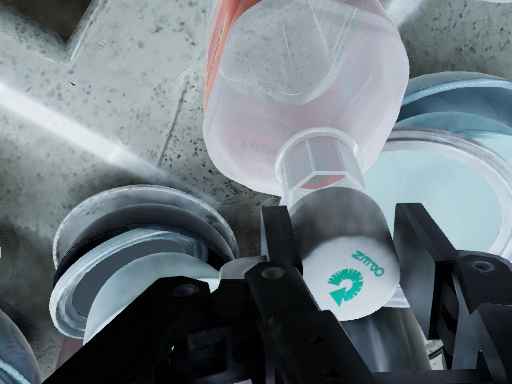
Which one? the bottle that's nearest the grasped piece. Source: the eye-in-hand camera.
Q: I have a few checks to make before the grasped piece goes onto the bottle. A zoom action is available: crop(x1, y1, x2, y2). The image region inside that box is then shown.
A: crop(220, 90, 460, 330)
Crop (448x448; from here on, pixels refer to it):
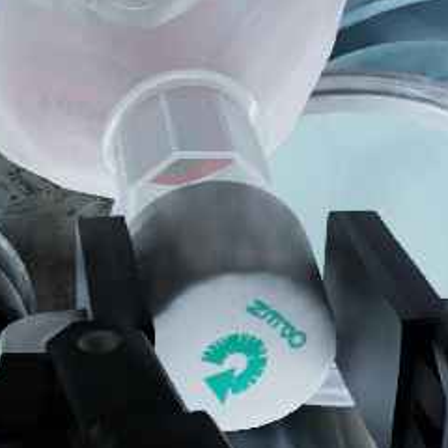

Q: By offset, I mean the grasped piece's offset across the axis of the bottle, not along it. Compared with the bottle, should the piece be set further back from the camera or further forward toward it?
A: Further back

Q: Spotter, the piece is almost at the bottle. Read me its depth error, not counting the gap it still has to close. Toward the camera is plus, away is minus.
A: +4 mm

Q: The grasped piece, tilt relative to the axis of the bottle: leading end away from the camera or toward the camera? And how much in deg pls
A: 7.8 degrees away

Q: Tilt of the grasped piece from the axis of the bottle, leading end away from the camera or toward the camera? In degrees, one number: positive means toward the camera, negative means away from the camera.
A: -7.8
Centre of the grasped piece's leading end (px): [210, 267]
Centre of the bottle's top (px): [198, 211]
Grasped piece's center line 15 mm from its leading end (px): [225, 321]
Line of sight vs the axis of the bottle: 39.0 degrees
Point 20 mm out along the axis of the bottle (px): [216, 284]
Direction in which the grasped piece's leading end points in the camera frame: [-0.04, -0.48, 0.87]
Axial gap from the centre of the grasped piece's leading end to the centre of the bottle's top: 0.020 m
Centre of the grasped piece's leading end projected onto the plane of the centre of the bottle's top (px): [192, 193]
